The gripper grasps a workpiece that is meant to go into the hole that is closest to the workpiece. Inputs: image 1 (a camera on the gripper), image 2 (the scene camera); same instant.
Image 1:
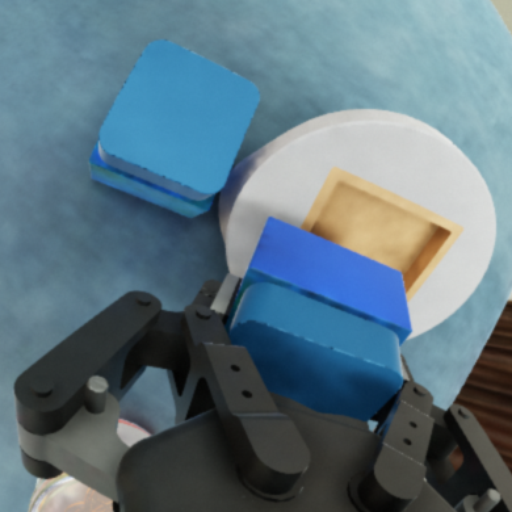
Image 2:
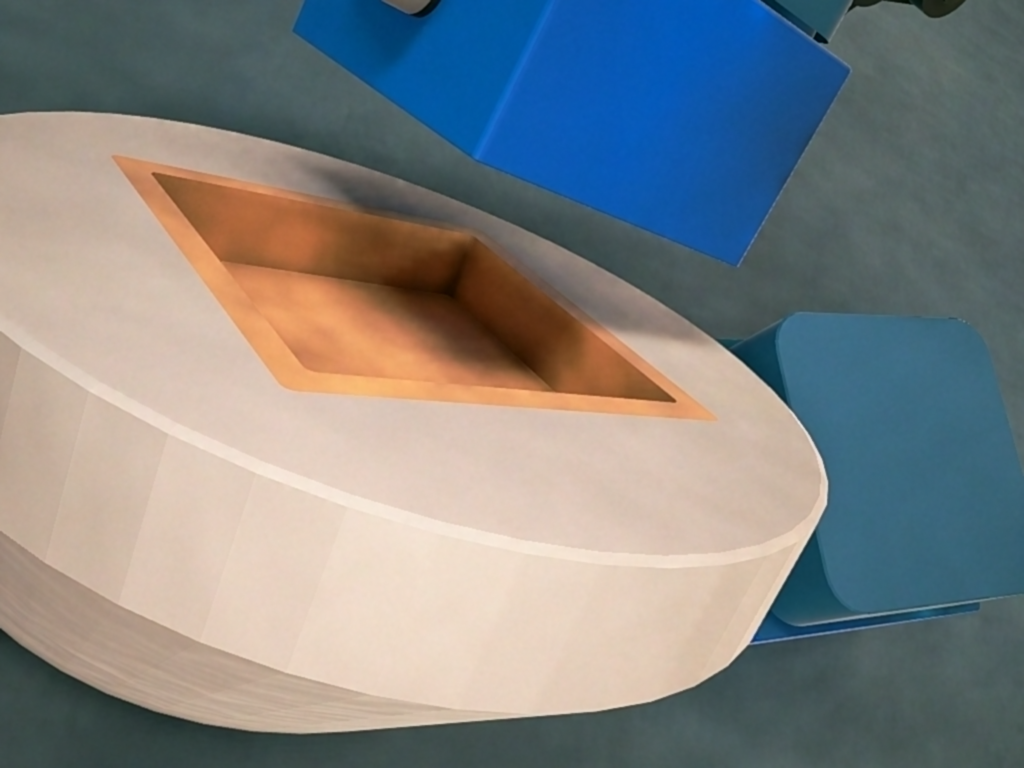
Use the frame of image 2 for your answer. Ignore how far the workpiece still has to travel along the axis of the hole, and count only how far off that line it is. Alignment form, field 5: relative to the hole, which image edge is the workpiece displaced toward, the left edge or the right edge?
Right edge
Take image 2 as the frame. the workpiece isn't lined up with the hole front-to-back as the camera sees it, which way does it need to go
forward, toward the camera
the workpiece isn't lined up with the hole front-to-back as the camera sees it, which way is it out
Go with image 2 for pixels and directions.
back, away from the camera
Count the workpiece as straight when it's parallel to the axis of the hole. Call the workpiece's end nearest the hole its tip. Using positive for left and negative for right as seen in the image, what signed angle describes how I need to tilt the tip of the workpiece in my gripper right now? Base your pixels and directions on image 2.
-5°
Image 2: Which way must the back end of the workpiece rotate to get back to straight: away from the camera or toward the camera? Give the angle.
Toward the camera, 4°
